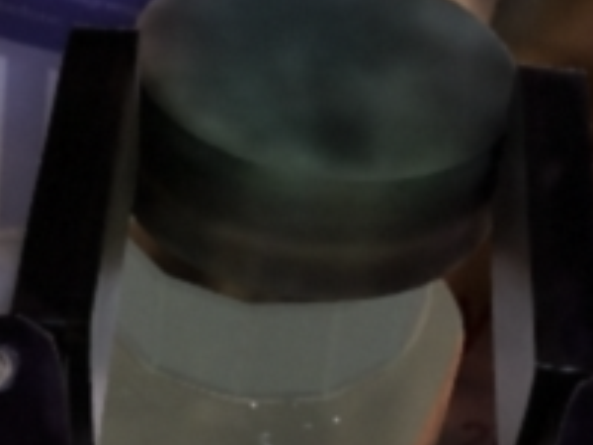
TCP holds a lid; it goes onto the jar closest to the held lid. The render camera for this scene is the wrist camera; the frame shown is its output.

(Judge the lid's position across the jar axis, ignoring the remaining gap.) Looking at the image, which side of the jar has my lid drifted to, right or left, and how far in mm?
Right, 3.8 mm

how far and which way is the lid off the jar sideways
3.8 mm right

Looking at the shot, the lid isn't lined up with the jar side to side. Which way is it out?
Right

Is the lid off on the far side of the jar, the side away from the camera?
Yes

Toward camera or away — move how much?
3.3 mm toward the camera.

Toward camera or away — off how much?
3.3 mm away from the camera.
